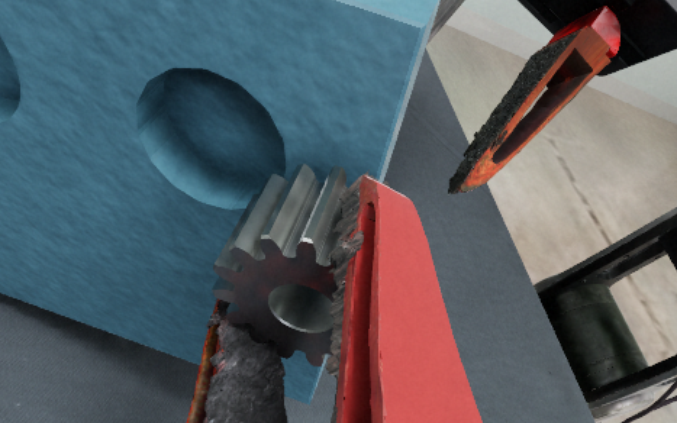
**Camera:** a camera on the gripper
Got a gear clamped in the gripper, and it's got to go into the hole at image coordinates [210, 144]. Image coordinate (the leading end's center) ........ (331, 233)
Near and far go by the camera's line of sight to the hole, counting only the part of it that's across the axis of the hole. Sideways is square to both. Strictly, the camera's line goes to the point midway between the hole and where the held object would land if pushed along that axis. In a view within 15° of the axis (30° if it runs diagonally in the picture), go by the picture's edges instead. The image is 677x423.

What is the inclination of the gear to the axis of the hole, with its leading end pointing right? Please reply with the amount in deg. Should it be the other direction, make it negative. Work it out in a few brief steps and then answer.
Leading end at (331, 233)
20 mm back along its center line: (309, 292)
If it were straight, that would be at (306, 289)
The difference has a component of 4.4 px right
At about 4.41 px/mm, that's 4.4 / 4.41 = 1.0 mm
Its back end leans asin(1.0 / 20) = 3° that way, so its leading end points left
Answer: -3

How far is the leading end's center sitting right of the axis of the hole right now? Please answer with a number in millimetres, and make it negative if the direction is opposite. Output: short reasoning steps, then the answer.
Leading end at (331, 233), hole at (210, 144)
Gap along the axis ≈ 15.6 mm
Pushed straight in, it lands at (348, 197)
Its miss has a component of 144.8 px right
Scale that way ≈ 3.8 px/mm
Offset = 144.8 / 3.8 = 38.1 mm
Answer: 38.1

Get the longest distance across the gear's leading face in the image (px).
171 px

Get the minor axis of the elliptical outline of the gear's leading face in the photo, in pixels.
122 px

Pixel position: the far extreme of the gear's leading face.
(295, 277)

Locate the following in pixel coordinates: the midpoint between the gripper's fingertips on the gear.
(316, 233)

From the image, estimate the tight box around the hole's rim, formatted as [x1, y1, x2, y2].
[136, 67, 285, 208]

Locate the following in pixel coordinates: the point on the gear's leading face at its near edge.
(376, 180)
